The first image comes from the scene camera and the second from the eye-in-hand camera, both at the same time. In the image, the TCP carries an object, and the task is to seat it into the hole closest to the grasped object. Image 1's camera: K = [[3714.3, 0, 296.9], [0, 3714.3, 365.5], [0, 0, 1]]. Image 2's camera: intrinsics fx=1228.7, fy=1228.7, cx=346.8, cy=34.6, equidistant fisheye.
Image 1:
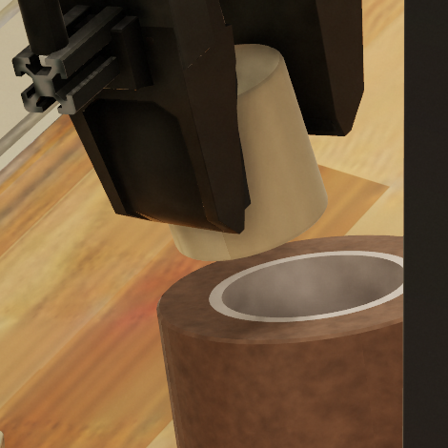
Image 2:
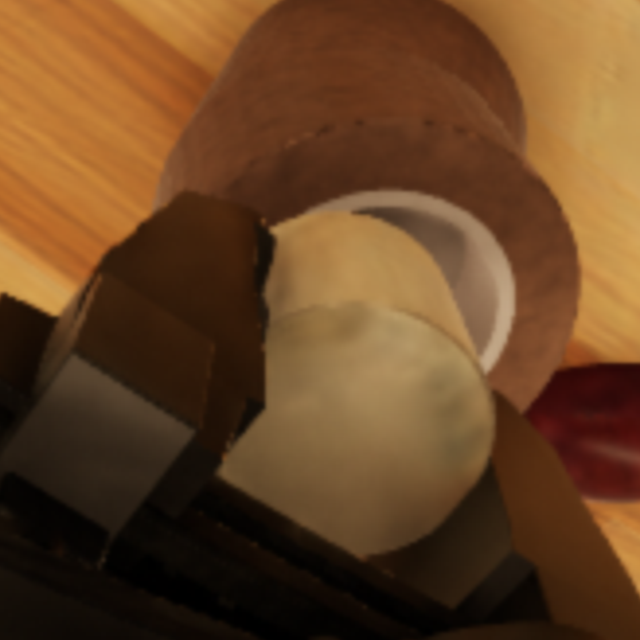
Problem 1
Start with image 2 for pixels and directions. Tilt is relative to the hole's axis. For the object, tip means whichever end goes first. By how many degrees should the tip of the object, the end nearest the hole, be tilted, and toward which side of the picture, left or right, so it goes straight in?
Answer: 3° to the left

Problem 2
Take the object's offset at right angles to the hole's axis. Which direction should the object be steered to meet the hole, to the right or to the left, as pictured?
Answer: It should be steered to the right.

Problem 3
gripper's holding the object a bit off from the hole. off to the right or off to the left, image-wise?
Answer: to the left

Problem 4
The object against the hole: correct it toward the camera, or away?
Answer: away

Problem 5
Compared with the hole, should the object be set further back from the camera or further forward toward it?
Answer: Further back

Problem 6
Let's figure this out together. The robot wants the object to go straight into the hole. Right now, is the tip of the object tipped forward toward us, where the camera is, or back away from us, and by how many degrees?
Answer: Back away from us, 11 degrees.
